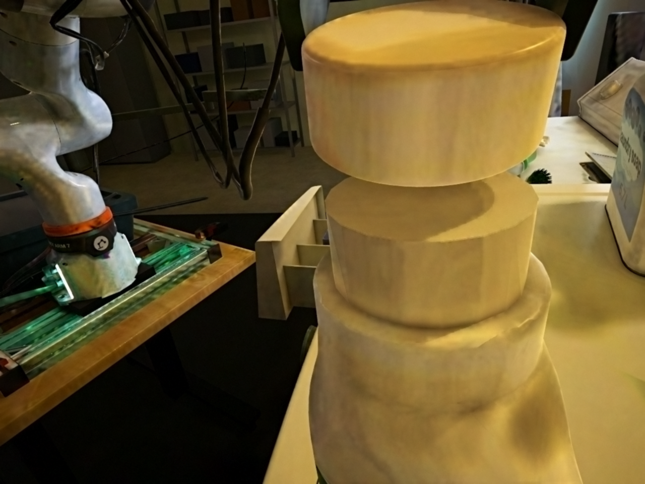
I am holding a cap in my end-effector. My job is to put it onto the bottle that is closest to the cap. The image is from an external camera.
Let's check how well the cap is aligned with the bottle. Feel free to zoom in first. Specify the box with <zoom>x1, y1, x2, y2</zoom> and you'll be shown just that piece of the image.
<zoom>230, 0, 610, 380</zoom>
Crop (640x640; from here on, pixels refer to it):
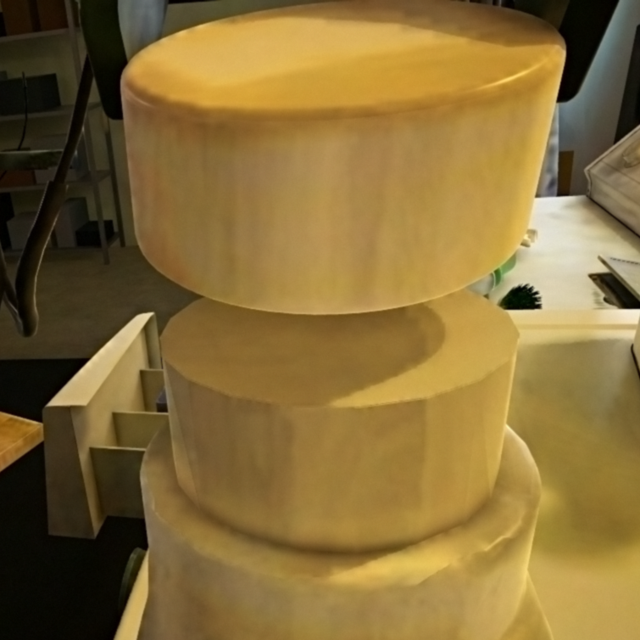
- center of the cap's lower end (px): (319,218)
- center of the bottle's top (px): (329,324)
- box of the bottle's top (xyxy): [161, 270, 519, 405]
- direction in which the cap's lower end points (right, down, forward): [0.11, 0.76, 0.64]
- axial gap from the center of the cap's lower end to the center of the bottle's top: 14.5 mm
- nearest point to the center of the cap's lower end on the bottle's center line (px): (330,236)
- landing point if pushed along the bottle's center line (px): (319,300)

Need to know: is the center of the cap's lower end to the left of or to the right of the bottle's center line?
left

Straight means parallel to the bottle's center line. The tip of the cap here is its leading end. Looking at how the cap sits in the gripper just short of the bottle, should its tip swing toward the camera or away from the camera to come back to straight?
Its tip should swing 11° toward the camera.

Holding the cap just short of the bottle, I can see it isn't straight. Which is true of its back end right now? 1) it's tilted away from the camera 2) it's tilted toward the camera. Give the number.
2

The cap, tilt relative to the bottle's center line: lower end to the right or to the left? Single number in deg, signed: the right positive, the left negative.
-2

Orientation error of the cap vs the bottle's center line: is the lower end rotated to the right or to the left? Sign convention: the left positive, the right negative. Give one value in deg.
2

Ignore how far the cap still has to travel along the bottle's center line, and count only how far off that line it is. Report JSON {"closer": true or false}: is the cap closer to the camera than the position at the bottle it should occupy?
{"closer": false}

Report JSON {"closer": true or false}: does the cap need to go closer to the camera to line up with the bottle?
{"closer": true}
